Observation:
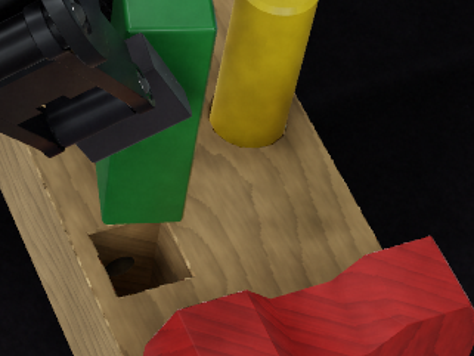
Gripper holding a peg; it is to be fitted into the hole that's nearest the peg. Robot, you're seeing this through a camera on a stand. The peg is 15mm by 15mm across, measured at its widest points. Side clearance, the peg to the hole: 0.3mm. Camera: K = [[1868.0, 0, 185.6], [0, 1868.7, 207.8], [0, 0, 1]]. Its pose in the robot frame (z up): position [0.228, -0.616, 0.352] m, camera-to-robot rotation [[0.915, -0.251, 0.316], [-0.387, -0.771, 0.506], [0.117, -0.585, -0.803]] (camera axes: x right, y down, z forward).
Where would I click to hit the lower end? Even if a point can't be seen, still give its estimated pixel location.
(138, 193)
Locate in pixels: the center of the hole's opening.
(141, 254)
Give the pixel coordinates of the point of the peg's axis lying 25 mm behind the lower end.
(150, 107)
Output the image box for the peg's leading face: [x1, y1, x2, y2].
[94, 159, 183, 228]
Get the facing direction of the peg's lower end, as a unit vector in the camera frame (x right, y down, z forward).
[-0.11, 0.58, 0.81]
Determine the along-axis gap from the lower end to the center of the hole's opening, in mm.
20.0
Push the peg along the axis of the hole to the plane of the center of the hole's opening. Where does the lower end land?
(128, 254)
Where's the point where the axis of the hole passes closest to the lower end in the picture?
(151, 193)
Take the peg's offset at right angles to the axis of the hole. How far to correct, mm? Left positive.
-2.4 mm
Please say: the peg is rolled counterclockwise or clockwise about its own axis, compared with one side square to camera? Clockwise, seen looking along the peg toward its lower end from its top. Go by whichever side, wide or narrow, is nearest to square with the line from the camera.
counterclockwise
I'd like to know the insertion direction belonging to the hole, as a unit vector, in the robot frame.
[0.00, 0.00, -1.00]
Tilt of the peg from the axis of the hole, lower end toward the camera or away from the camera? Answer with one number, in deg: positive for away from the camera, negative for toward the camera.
+0.3
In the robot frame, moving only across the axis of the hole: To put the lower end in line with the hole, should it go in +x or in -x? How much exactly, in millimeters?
2.3 mm +x
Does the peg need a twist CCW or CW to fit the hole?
It needs a 16.0° twist CCW.
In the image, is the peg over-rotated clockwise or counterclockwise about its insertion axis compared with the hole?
clockwise
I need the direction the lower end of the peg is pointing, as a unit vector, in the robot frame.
[0.01, 0.00, -1.00]
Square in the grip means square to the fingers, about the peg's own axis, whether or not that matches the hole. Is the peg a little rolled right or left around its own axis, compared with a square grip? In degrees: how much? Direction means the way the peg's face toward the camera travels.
8.6° left
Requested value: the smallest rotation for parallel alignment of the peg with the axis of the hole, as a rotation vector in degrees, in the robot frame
[0, 1, 0]
